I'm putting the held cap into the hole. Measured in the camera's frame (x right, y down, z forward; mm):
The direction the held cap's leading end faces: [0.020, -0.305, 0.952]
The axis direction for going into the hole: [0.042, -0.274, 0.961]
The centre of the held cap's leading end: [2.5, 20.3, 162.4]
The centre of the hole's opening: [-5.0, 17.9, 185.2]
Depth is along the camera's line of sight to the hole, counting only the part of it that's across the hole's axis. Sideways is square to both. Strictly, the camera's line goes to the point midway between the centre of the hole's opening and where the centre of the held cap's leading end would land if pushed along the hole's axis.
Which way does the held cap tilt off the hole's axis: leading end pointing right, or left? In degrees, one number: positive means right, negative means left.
-1
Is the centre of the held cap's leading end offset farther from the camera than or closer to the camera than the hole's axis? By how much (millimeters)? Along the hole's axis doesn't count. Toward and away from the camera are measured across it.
Closer, 5.0 mm
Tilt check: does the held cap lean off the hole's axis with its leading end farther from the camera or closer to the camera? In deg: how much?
Closer, 2 degrees
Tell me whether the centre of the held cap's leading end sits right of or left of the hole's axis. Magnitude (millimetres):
Right, 7.9 mm
